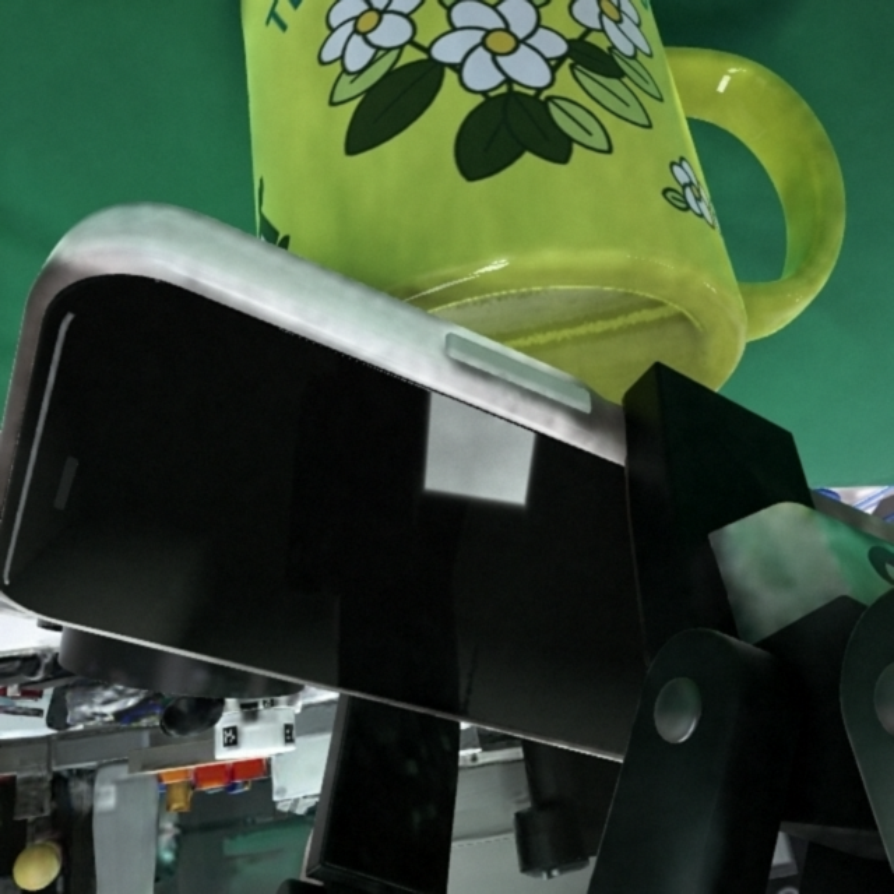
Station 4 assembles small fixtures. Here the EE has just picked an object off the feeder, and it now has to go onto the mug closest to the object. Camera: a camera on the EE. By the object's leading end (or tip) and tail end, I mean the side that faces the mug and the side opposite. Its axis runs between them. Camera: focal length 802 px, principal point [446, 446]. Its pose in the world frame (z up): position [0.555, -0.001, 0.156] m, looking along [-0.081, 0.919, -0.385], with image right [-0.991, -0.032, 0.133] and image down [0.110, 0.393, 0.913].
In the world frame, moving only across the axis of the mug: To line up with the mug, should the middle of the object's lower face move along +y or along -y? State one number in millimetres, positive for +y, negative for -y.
11.6
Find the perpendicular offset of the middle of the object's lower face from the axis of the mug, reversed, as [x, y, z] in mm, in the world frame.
[-9.4, 11.6, 0.0]
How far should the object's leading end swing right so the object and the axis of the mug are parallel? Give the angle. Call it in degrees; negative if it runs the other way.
-6.1
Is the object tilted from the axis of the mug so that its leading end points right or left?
right
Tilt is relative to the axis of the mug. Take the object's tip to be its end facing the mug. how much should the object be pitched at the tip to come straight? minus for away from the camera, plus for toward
+19.4°
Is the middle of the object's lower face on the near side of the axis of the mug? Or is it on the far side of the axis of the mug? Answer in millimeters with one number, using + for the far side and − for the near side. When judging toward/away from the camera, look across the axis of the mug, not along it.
-12.9
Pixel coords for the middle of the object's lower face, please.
[486, 544]
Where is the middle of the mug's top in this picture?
[509, 403]
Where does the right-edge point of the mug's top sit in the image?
[744, 362]
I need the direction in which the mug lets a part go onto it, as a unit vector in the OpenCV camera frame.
[-0.13, -0.91, 0.39]
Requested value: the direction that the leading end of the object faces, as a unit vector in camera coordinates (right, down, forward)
[0.02, -0.75, 0.66]
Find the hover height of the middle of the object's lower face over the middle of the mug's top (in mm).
28.2
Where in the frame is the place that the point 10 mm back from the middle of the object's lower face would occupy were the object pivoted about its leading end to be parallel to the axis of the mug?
[496, 610]
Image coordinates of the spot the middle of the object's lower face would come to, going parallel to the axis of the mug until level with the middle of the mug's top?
[459, 378]
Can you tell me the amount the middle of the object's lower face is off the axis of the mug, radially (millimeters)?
14.9
